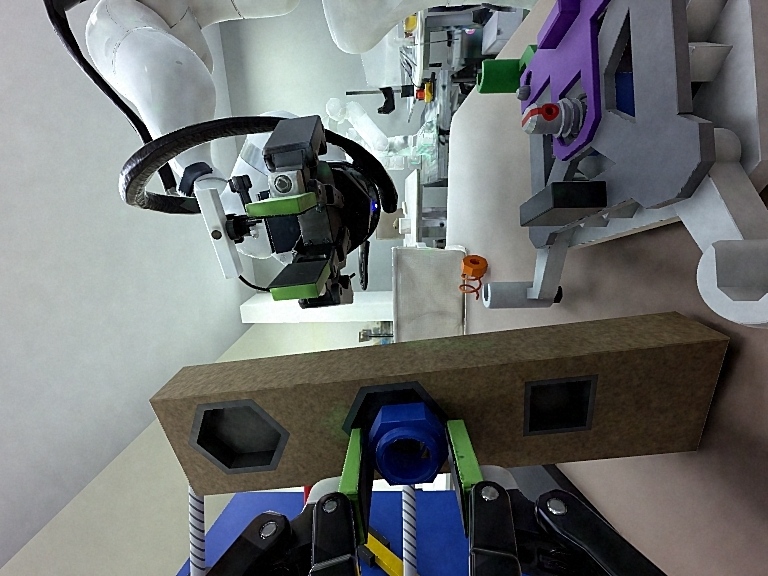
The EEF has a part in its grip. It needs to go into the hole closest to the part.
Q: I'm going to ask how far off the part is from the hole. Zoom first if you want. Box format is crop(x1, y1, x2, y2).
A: crop(280, 320, 500, 540)
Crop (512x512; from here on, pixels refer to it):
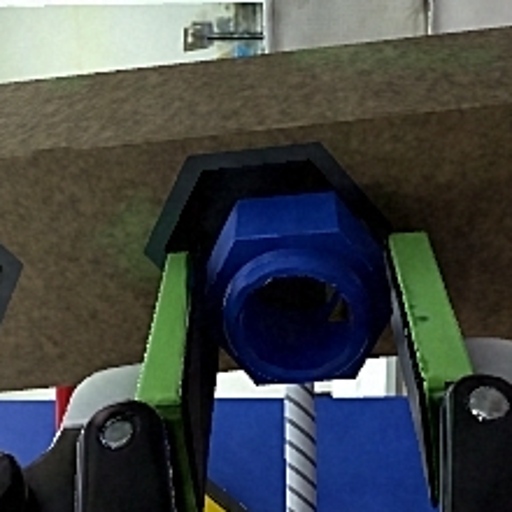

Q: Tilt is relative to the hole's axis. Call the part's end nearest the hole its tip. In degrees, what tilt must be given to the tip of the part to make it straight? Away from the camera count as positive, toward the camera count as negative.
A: -7°

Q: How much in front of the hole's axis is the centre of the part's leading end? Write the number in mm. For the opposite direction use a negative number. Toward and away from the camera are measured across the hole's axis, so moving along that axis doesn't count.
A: -2.8

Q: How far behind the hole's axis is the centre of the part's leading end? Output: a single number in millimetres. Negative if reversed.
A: 2.8

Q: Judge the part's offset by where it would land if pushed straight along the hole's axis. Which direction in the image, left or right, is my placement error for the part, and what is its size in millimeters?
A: Right, 5.4 mm
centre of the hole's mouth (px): [267, 240]
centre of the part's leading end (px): [294, 266]
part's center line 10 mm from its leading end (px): [296, 303]
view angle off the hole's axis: 44°
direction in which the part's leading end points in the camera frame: [0.04, -0.24, 0.97]
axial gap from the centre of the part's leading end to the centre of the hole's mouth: 4.8 mm
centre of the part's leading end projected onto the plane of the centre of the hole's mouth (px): [293, 249]
